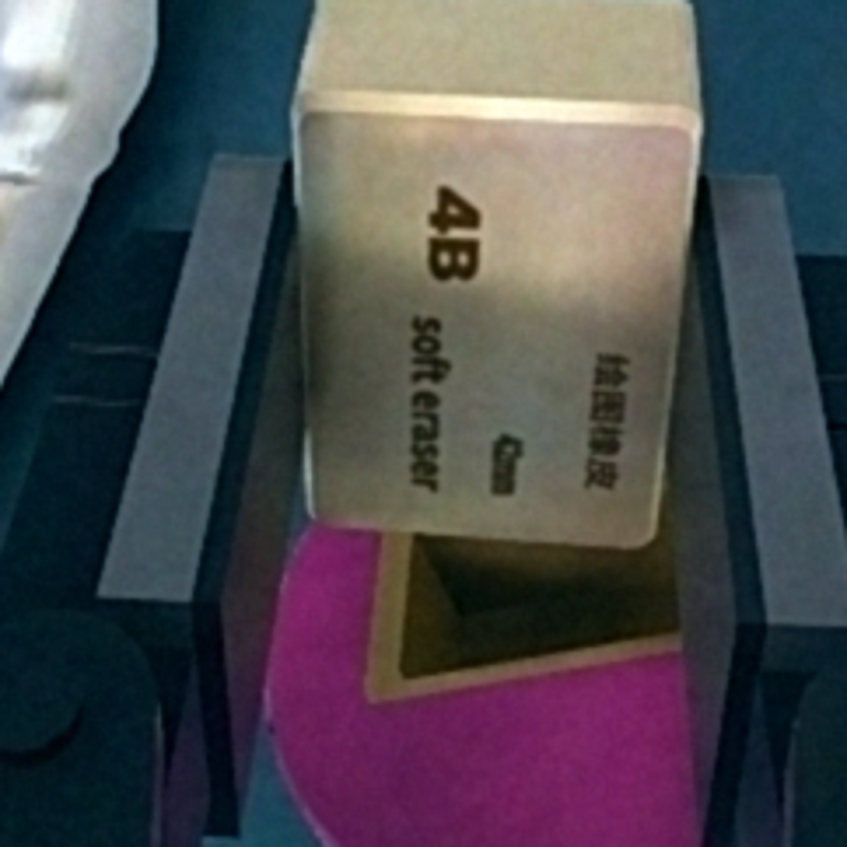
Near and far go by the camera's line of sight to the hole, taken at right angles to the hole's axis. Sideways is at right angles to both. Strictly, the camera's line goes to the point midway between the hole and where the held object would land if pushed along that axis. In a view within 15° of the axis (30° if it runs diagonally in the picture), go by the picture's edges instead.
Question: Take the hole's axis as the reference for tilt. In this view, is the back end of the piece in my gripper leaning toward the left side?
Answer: No

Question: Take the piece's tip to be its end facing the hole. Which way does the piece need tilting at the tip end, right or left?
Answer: Right

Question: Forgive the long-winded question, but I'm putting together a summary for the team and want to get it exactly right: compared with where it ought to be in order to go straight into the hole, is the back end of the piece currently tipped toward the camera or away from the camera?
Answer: Toward

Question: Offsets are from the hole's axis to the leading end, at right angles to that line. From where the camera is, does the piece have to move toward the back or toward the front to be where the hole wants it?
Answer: back
